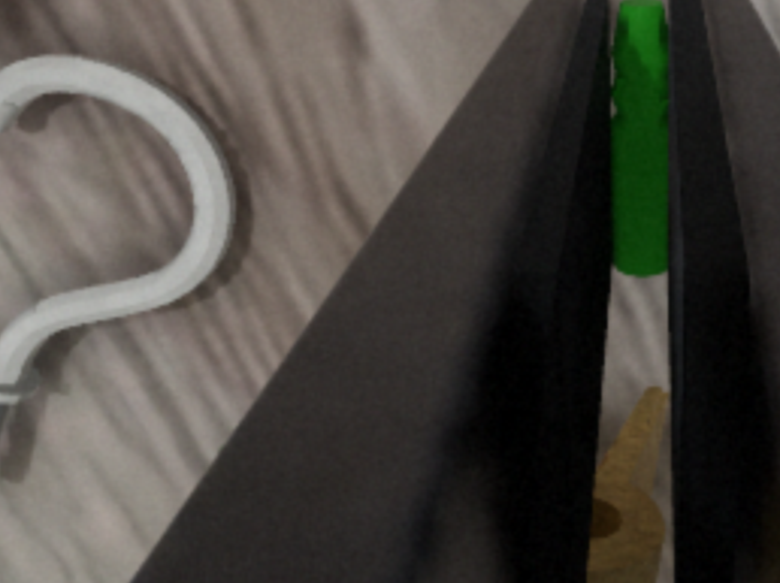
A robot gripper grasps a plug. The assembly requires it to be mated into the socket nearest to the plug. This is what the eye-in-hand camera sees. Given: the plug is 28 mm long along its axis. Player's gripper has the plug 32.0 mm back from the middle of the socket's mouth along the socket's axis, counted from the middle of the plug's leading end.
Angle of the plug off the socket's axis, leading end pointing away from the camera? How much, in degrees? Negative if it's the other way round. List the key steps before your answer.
If it were straight, the plug would be seen about 70° from end-on
It's seen about 60° from end-on
Its rear end leans 70 - 60 = 10° toward the camera, so its leading end points away from the camera
So: 10

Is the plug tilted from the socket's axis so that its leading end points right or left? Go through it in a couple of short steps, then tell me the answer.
Leading end at (643, 261)
20 mm back along its center line: (642, 82)
If it were straight, that would be at (672, 77)
The difference has a component of 28.6 px left
At about 10.07 px/mm, that's 28.6 / 10.07 = 2.8 mm
Its rear end leans asin(2.8 / 20) = 8° that way, so its leading end points right
So: Right

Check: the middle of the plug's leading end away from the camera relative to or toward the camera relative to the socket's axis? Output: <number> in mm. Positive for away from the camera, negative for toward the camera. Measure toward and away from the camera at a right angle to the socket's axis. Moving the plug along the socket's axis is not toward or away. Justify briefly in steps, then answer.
Leading end at (643, 261), socket at (589, 517)
Gap along the axis ≈ 32.0 mm
Pushed straight in, it lands at (603, 519)
Its miss has a component of 0.4 px away from the camera
Scale that way ≈ 5.44 px/mm
Offset = 0.4 / 5.44 = 0.1 mm
So: 0.1
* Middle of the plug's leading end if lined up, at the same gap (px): (628, 259)
